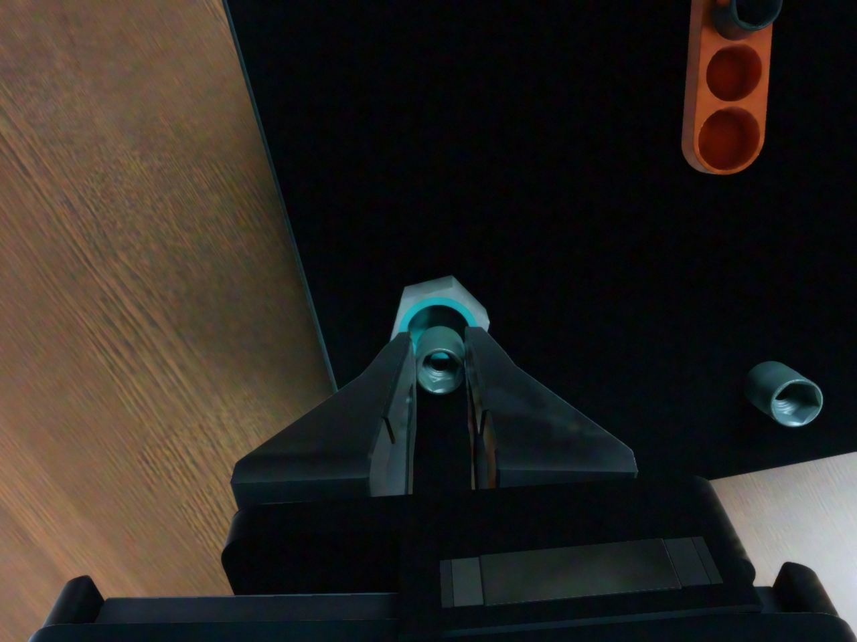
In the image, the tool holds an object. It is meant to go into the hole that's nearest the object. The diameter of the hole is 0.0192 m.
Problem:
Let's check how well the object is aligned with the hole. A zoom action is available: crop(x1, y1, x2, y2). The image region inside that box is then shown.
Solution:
crop(360, 260, 510, 410)
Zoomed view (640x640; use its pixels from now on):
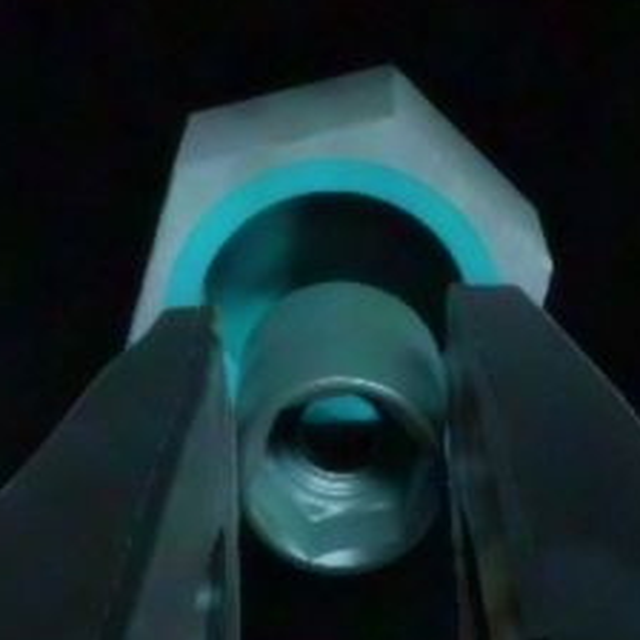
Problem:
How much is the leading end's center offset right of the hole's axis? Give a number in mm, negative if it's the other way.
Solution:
0.5
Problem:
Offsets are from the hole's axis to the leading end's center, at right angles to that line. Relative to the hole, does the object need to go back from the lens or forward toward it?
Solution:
Forward toward the lens, 3.2 mm.
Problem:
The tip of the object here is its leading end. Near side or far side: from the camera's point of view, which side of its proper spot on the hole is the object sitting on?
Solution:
Far side
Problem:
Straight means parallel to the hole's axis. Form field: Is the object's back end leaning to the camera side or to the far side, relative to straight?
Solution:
The back end leans 3° to the far side.
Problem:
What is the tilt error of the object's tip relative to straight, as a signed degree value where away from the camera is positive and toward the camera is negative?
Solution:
-3°
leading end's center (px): (339, 377)
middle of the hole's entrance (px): (333, 325)
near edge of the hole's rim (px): (337, 190)
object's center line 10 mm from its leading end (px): (340, 428)
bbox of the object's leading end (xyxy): [237, 279, 441, 472]
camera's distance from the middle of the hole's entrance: 18.3 cm
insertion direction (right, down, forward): [0.02, -0.25, 0.97]
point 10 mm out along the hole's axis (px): (332, 367)
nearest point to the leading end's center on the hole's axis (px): (333, 331)
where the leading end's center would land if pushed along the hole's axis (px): (339, 370)
